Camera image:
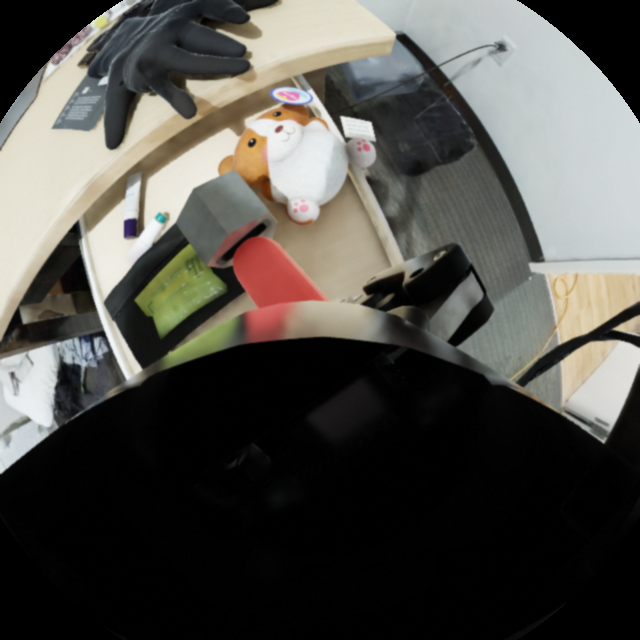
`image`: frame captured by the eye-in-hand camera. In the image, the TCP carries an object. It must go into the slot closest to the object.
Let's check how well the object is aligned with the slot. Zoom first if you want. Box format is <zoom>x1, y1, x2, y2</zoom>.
<zoom>190, 190, 340, 340</zoom>
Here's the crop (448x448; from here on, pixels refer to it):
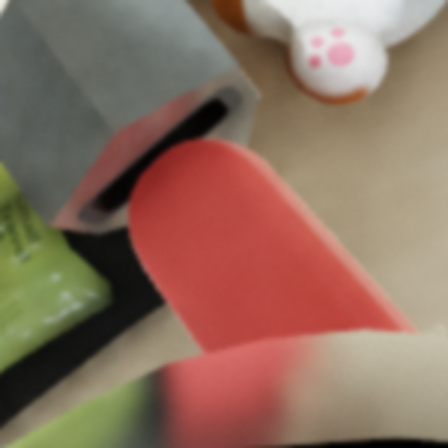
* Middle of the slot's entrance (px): (160, 156)
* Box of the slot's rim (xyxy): [91, 98, 227, 211]
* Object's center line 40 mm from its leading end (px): (271, 300)
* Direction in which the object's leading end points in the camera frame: [-0.62, -0.78, -0.12]
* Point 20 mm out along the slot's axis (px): (213, 225)
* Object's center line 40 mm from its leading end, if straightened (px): (270, 300)
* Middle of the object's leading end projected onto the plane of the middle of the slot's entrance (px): (160, 160)
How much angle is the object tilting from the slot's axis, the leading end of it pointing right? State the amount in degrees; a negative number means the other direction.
0
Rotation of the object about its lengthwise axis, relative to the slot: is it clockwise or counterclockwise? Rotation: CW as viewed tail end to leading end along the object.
Counterclockwise
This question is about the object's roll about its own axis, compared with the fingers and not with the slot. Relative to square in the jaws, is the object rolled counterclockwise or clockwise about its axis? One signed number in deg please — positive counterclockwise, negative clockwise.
14
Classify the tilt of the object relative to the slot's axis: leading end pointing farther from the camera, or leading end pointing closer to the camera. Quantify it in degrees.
Closer, 1°
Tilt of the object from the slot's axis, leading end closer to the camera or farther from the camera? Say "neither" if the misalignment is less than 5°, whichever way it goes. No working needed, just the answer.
neither
